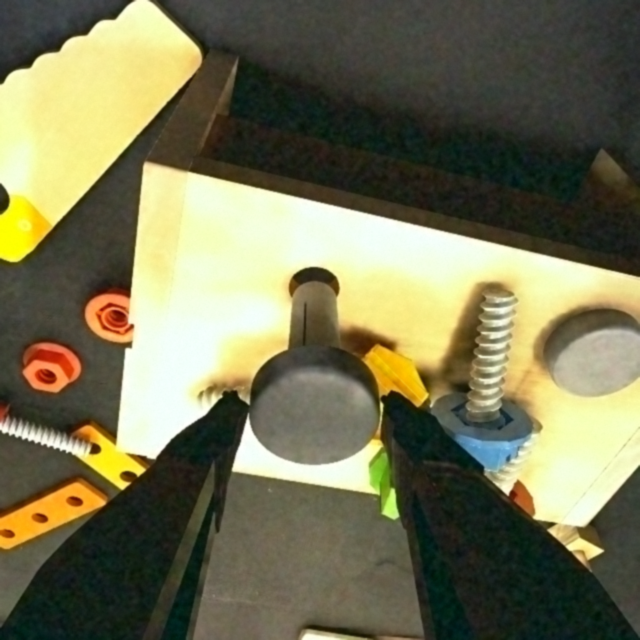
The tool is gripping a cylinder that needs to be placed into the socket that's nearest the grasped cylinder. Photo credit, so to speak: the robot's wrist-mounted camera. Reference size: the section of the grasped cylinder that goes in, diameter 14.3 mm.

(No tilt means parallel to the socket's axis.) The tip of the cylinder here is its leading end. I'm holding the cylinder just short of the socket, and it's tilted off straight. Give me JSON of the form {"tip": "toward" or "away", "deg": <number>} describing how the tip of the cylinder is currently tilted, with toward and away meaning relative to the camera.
{"tip": "away", "deg": 3}
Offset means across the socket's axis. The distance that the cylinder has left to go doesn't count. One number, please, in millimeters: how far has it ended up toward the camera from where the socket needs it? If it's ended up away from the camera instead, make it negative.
-2 mm
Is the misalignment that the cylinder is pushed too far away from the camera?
Yes
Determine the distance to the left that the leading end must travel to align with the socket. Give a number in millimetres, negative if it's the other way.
0
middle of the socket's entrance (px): (314, 288)
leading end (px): (314, 299)
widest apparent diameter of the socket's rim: 51 px
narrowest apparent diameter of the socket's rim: 42 px
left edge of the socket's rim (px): (288, 288)
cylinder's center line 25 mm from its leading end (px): (314, 347)
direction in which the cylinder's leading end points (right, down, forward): [-0.01, -0.57, 0.82]
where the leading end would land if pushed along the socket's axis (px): (314, 293)
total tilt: 3 degrees
